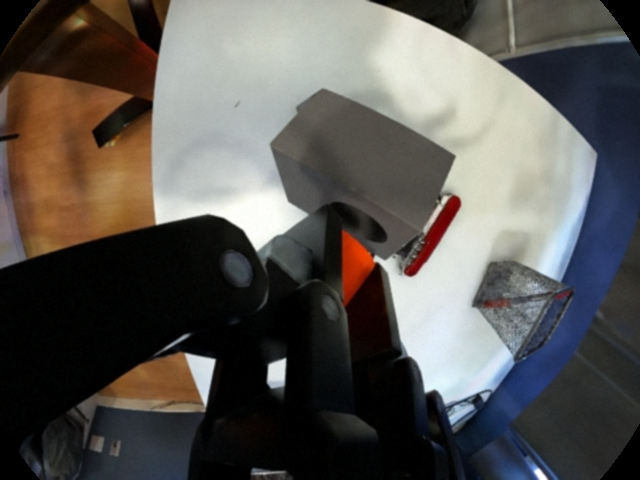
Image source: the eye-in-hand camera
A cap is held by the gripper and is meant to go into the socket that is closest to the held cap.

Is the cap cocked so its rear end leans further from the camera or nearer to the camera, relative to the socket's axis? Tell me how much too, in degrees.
2° nearer
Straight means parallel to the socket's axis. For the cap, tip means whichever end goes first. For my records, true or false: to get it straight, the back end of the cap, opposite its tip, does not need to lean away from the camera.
False
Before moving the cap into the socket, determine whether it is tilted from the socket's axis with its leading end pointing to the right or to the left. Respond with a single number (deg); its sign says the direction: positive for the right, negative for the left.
5
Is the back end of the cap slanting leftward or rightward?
It slants leftward.
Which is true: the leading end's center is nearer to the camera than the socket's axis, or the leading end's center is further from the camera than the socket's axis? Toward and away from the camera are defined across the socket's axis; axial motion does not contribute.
Nearer
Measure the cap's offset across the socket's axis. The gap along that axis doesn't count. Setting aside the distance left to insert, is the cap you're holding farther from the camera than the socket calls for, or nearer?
Nearer
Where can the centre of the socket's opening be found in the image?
(357, 223)
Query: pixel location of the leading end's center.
(344, 245)
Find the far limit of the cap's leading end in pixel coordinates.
(339, 252)
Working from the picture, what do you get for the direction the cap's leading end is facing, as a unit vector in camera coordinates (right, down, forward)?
[0.61, -0.76, 0.24]
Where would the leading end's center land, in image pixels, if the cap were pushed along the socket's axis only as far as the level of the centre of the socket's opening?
(362, 216)
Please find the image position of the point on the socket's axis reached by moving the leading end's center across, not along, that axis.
(340, 250)
